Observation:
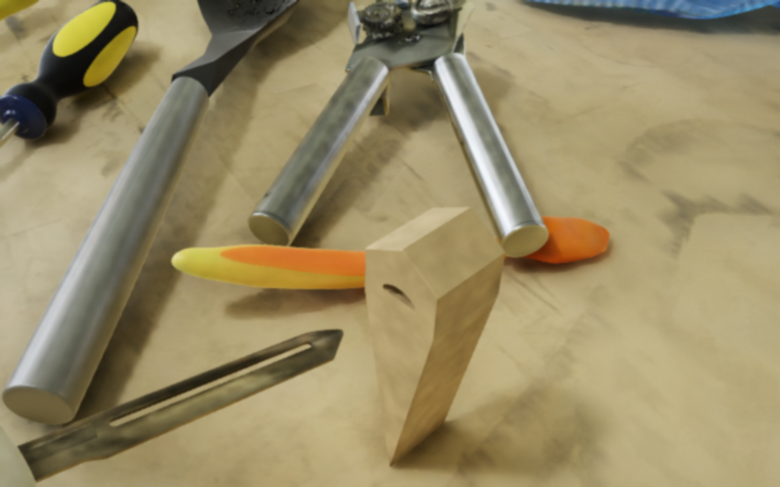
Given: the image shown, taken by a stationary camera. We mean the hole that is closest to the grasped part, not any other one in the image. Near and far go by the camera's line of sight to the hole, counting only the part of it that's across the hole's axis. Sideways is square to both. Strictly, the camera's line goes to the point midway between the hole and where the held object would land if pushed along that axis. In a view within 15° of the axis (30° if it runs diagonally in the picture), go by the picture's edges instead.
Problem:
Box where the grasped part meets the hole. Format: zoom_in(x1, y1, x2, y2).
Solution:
zoom_in(220, 240, 440, 460)
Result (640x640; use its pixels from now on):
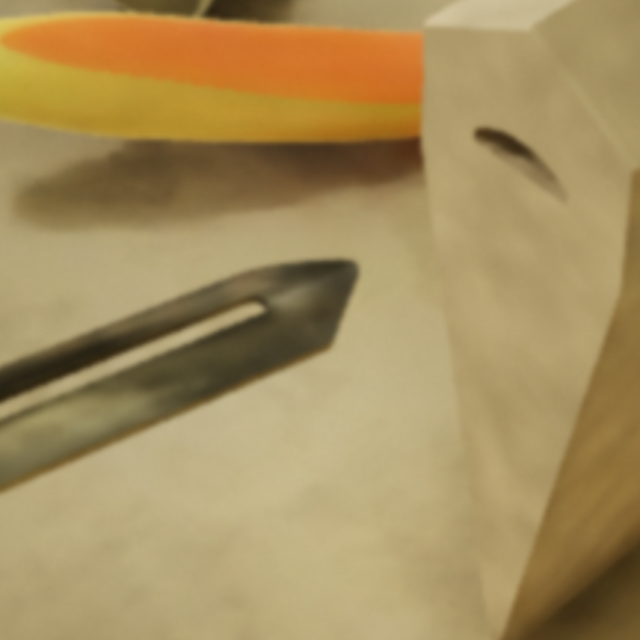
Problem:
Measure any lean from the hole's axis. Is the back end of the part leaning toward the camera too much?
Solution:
Yes
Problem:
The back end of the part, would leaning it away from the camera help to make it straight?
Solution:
Yes
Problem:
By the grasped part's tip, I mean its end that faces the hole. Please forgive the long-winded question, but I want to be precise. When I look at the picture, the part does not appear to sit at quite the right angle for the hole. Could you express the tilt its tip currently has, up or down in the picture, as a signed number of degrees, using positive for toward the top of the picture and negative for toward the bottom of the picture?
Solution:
-8°
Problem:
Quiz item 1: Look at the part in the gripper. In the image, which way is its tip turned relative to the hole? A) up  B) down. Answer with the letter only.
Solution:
B
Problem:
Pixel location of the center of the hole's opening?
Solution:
(520,157)
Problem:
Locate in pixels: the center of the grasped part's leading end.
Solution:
(356,266)
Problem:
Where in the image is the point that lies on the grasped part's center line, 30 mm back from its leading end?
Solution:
(26,413)
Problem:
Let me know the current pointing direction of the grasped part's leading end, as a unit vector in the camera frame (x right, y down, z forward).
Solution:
[0.69, -0.25, 0.67]
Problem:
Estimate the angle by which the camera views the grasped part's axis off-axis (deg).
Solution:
53°
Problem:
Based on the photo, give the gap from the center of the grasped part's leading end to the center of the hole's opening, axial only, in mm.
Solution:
17.5 mm
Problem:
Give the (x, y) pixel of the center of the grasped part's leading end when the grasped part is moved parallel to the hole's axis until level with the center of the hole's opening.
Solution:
(518,158)
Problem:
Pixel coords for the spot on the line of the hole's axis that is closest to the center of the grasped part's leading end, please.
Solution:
(357,265)
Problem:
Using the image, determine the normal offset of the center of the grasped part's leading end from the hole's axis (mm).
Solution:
0.4 mm
